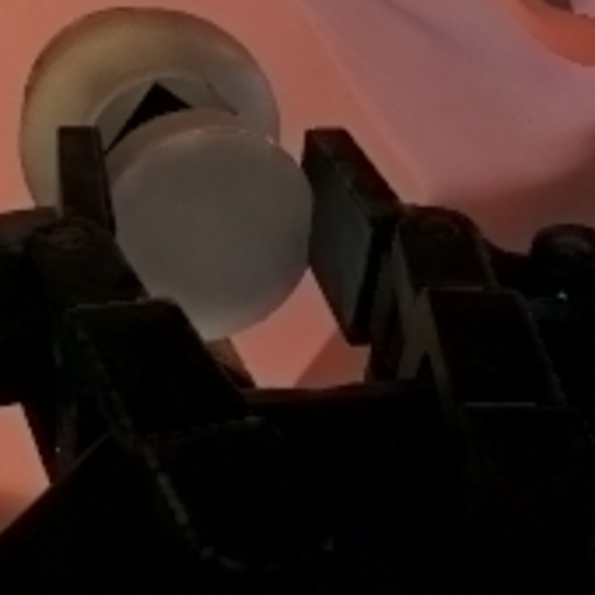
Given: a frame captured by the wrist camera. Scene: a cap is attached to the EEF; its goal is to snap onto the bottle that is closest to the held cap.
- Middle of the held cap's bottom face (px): (192, 214)
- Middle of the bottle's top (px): (168, 160)
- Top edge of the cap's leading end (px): (198, 108)
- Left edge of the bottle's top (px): (83, 161)
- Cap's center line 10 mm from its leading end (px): (205, 235)
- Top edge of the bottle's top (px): (169, 76)
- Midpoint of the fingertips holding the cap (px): (198, 179)
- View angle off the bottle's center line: 12 degrees
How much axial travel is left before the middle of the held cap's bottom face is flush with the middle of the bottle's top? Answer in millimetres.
Hard to tell when looking along the axis: probably 0 to 19 mm. A look from the side would help.
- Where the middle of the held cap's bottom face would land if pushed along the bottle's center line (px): (186, 207)
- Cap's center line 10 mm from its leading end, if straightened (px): (201, 227)
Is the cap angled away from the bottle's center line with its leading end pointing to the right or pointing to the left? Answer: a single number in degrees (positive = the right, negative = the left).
-5
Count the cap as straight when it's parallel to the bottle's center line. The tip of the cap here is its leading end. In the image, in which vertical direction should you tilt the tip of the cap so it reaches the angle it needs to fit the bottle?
Down
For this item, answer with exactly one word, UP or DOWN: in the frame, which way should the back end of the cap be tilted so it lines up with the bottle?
UP
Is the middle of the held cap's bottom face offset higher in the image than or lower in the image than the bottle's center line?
Lower
